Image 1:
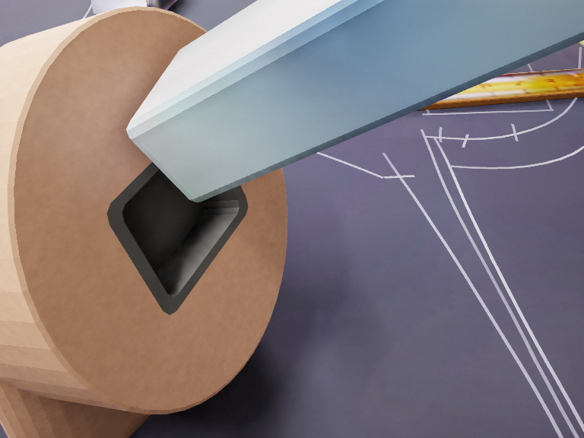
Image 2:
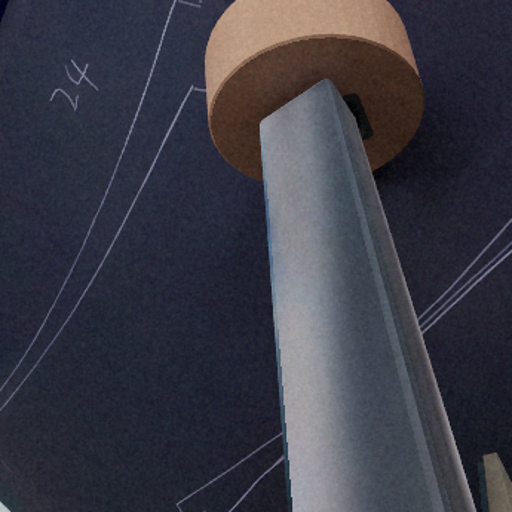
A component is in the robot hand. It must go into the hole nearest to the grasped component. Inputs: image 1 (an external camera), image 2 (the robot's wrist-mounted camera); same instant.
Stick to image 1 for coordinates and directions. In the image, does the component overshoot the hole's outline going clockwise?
No.

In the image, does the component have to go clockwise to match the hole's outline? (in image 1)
Yes.

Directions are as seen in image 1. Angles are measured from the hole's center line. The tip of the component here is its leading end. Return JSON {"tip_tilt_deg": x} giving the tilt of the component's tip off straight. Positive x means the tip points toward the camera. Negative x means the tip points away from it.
{"tip_tilt_deg": -2}

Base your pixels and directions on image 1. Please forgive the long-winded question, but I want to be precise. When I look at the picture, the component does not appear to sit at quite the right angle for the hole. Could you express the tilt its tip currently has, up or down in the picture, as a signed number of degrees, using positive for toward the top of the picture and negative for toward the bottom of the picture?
-14°

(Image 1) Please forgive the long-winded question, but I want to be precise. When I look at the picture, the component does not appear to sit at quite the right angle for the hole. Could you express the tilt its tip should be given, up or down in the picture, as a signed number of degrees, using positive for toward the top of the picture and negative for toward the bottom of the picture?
+14°

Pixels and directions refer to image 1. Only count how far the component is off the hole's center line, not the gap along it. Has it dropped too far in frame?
No

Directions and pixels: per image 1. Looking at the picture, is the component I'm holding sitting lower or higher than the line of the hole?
higher

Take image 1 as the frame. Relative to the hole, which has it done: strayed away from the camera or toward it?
toward

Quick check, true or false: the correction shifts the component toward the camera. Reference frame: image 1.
False
